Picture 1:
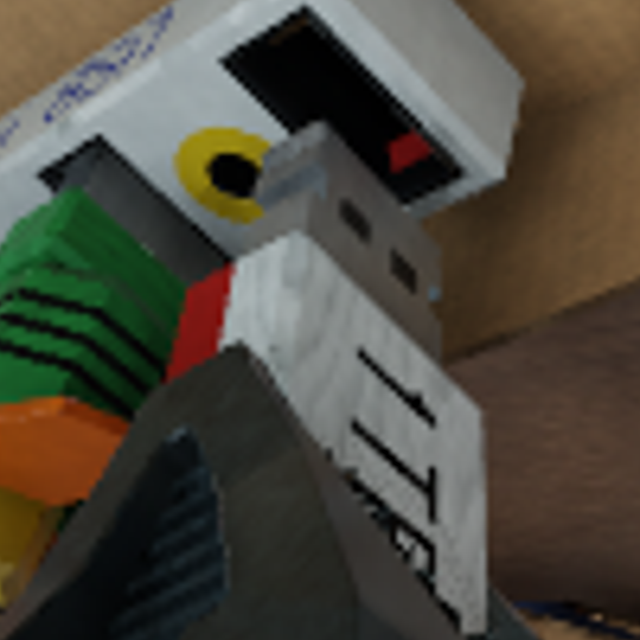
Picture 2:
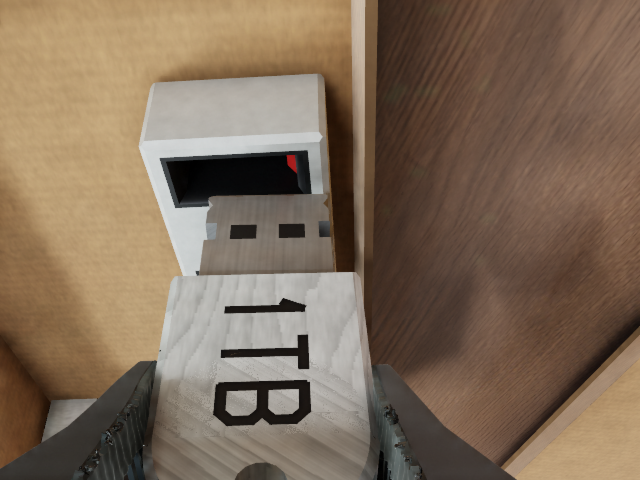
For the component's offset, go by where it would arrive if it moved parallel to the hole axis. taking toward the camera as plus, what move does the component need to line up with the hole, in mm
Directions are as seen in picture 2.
+1.3 mm
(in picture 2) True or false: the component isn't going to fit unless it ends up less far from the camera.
True
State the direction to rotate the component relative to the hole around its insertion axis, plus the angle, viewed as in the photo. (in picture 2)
counterclockwise, 3.8°
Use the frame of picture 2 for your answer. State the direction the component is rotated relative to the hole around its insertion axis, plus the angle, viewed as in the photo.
clockwise, 3.8°
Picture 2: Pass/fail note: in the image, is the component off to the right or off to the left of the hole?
Off to the right
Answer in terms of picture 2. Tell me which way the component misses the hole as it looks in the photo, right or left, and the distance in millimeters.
Right, 9.6 millimeters
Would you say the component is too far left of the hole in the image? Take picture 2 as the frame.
No
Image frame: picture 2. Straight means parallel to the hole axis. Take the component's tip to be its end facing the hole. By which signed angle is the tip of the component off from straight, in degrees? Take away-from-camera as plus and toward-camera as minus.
+11.5°
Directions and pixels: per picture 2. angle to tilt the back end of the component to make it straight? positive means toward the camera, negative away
-11.5°
